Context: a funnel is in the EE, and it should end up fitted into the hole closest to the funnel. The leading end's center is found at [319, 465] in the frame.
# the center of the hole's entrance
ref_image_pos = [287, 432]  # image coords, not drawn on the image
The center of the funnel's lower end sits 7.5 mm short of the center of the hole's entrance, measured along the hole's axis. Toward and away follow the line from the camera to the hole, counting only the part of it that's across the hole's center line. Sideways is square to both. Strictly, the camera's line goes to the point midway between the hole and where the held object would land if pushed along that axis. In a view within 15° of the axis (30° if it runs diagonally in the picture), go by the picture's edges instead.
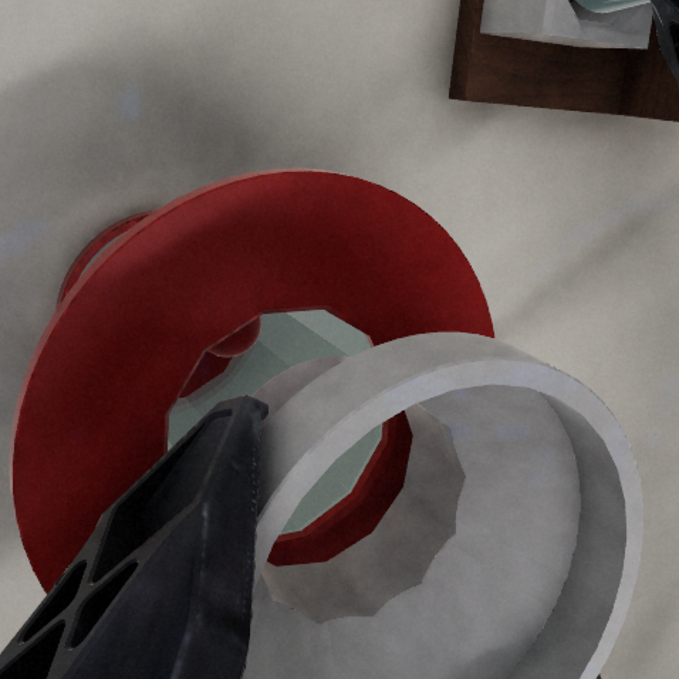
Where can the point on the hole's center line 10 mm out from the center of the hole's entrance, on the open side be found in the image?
[314, 458]
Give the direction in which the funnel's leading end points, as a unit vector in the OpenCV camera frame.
[-0.43, -0.17, 0.89]
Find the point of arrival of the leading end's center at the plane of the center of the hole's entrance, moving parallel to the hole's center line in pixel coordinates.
[299, 446]
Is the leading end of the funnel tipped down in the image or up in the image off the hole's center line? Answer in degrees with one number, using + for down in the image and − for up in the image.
-0.9
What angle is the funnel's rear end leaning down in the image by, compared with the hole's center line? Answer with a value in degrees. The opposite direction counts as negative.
0.9
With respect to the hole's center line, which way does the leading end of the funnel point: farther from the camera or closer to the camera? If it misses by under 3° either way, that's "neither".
neither
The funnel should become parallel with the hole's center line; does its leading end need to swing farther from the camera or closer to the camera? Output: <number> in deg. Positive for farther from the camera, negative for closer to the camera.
-1.1
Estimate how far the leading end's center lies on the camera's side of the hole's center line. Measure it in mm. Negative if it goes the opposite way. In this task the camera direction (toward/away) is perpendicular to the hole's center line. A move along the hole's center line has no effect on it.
-3.7
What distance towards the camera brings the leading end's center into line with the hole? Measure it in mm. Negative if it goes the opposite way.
3.7
